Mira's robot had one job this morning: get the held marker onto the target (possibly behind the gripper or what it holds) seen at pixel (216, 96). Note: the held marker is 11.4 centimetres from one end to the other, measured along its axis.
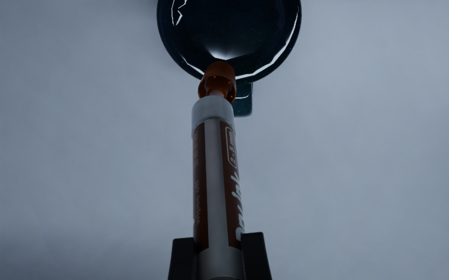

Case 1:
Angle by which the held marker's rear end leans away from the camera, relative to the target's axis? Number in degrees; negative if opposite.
+10
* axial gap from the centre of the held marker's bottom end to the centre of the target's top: 17 mm
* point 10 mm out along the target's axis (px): (214, 105)
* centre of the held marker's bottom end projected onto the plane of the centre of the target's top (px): (215, 96)
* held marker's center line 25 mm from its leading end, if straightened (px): (206, 139)
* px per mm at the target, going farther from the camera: 2.0
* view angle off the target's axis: 23 degrees
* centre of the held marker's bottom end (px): (212, 112)
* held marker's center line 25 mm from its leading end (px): (214, 149)
